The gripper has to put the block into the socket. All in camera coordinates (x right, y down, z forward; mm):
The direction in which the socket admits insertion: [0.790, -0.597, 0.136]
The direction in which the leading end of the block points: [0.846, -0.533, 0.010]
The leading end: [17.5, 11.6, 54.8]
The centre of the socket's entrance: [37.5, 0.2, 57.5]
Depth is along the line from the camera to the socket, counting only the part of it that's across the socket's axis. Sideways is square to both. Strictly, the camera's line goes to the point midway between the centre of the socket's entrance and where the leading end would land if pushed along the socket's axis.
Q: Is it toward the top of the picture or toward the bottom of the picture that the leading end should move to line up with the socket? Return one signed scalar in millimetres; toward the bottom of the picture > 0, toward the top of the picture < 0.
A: 2.9
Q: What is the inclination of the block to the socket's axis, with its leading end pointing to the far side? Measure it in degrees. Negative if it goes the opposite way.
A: -5
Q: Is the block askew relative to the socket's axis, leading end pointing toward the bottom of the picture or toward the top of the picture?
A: Down
